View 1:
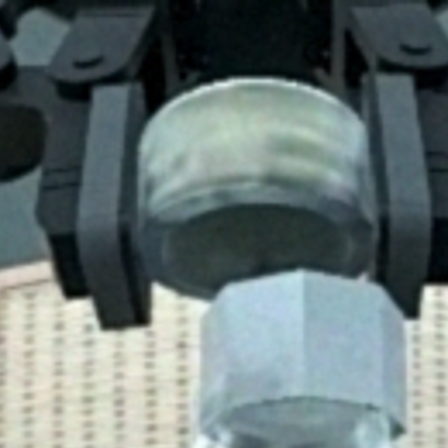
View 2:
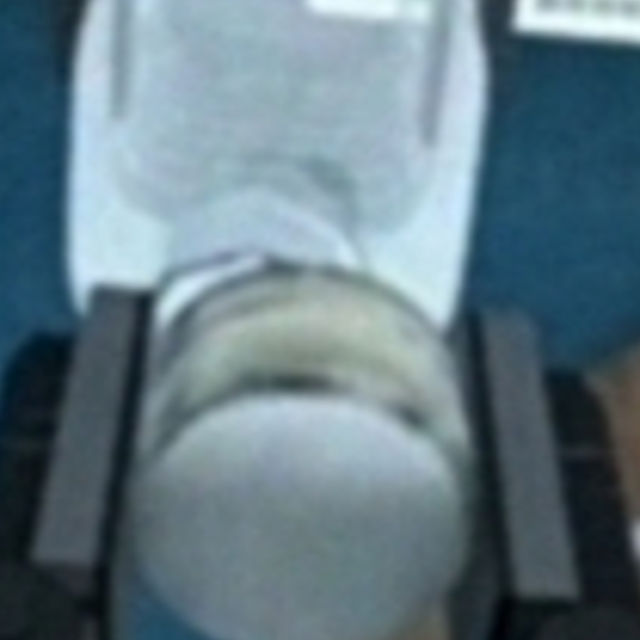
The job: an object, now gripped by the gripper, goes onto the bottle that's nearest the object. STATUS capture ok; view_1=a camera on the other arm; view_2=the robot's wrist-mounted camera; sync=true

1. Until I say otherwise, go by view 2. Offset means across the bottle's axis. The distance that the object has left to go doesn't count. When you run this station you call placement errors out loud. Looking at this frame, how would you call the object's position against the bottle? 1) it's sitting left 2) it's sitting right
2

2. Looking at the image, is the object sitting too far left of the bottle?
No

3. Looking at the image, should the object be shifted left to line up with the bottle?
Yes

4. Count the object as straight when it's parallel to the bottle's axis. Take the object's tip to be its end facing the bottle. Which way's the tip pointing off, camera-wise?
Toward the camera.

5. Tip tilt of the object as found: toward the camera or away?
As found, the tip is tilted 3° toward the camera.

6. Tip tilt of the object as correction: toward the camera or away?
As correction, the tip should be tilted 3° away from the camera.
